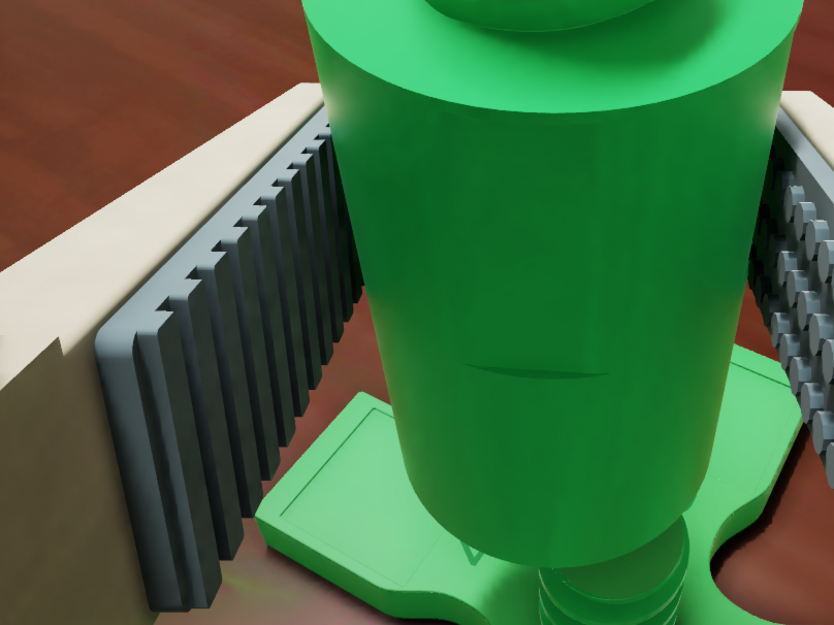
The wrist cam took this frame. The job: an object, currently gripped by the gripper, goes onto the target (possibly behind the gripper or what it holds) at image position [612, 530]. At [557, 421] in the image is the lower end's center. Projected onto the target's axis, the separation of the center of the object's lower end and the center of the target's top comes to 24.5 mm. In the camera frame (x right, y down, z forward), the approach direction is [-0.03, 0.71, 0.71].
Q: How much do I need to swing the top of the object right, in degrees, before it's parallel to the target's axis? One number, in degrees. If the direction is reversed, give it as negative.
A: 0
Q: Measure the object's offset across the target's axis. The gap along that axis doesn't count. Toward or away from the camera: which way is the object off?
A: Away from the camera
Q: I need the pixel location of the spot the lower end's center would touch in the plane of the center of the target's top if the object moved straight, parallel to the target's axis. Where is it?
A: [557, 513]
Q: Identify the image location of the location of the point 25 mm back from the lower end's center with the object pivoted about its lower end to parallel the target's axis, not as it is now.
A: [558, 298]
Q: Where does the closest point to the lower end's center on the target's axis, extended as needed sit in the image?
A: [620, 439]
